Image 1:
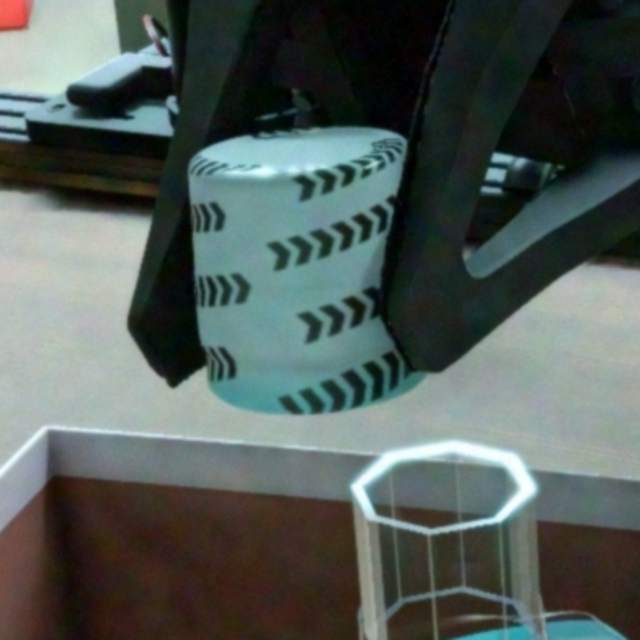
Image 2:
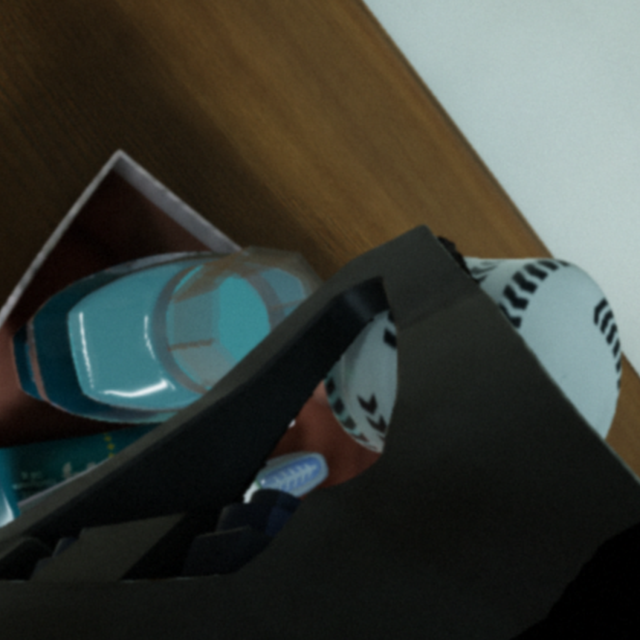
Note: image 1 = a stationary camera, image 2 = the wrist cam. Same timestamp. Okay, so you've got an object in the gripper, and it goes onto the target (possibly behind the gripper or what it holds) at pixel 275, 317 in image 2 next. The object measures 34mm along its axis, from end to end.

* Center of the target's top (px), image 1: [442, 487]
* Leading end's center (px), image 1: [321, 379]
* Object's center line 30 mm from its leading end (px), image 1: [301, 174]
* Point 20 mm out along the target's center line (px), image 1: [434, 362]
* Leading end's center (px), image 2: [401, 358]
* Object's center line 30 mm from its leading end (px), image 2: [541, 374]
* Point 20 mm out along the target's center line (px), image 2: [337, 304]
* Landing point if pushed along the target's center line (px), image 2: [346, 363]
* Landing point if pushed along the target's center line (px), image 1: [330, 480]

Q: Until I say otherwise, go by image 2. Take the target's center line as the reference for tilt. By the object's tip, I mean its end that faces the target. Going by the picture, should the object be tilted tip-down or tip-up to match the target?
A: tip-down

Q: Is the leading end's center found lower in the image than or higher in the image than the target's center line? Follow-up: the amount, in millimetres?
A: Lower, 10 mm

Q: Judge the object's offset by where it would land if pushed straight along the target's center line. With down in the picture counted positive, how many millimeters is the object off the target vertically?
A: 10 mm

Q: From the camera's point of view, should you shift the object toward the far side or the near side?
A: The near side

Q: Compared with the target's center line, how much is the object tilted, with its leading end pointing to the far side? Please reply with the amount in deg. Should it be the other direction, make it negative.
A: 2

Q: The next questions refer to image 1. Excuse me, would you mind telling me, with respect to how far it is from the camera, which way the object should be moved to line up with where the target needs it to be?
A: Nearer the camera

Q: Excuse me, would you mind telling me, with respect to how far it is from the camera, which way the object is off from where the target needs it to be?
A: Too far from the camera

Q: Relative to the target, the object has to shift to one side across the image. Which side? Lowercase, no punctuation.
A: right

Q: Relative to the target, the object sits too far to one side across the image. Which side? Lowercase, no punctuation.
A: left
